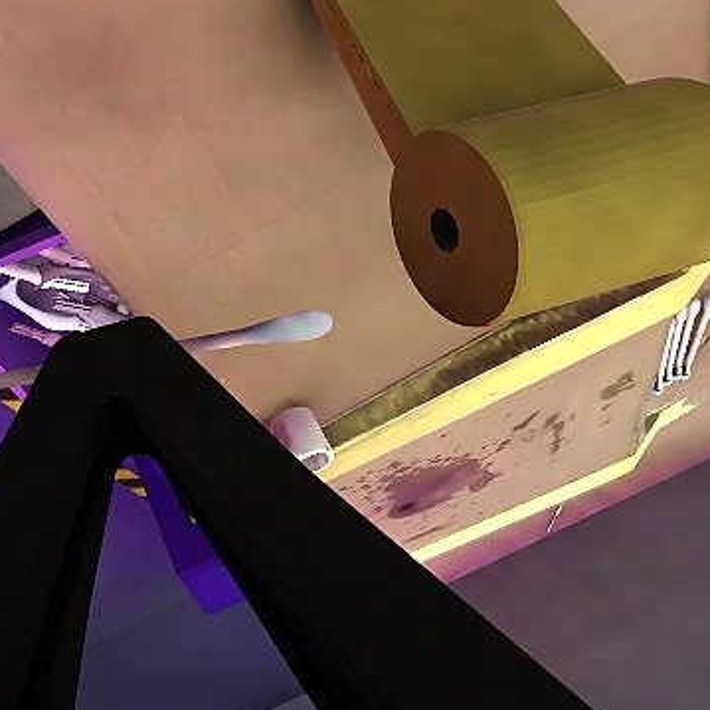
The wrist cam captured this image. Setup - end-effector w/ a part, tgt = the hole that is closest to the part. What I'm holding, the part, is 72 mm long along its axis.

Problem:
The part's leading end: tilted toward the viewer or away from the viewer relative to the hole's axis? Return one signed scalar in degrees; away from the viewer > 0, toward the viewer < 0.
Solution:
-9
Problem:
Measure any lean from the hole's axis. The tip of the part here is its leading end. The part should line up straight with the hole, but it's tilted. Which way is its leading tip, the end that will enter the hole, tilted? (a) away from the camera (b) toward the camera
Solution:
b
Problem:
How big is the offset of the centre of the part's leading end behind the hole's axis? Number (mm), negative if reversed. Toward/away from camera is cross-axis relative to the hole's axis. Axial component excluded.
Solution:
8.8
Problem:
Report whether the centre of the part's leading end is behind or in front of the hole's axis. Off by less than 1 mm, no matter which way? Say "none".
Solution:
behind
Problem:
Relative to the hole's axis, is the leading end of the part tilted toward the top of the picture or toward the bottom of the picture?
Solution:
down
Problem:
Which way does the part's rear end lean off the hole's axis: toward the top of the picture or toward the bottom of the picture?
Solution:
up
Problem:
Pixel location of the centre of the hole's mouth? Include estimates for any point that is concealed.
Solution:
(444, 230)
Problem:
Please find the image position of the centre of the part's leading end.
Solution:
(333, 319)
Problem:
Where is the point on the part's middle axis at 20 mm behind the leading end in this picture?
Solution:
(195, 344)
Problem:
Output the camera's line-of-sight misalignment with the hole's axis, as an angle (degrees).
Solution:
57
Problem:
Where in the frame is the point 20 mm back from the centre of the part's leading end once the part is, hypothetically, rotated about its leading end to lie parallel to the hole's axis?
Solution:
(199, 356)
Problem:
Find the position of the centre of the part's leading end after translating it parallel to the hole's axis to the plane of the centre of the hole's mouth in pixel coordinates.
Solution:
(427, 293)
